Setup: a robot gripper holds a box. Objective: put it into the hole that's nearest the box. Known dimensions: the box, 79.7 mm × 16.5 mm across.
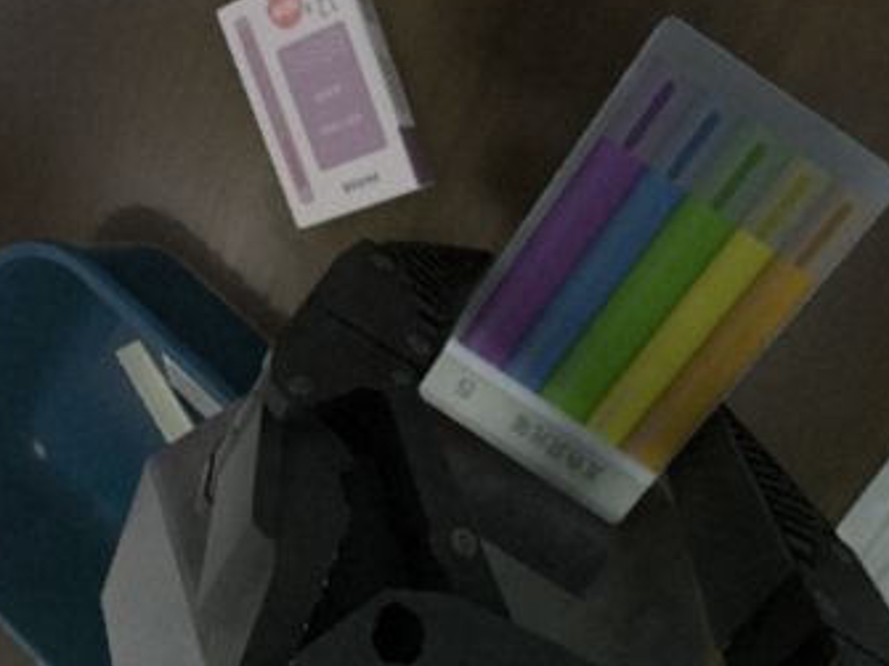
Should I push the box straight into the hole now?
Not yet. Swing the box's tail end 7° to the left and 5° toward the viewer, pivoting on its leading end. Roll it 7° clockwise, as seen from its tail end. Move the box 2.0 mm to the left and 22.5 mm toward the viewer. Then guide it straight in.
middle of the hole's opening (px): x=477, y=499
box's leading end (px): x=515, y=446
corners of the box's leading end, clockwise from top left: x=423, y=370, x=610, y=495, x=615, y=529, x=409, y=393
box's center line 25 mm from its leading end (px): x=558, y=390
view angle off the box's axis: 59°
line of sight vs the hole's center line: 48°
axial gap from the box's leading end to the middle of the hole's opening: 5.5 mm
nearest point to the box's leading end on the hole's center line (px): x=485, y=485
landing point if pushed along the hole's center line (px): x=508, y=459
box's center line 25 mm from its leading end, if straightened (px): x=549, y=388
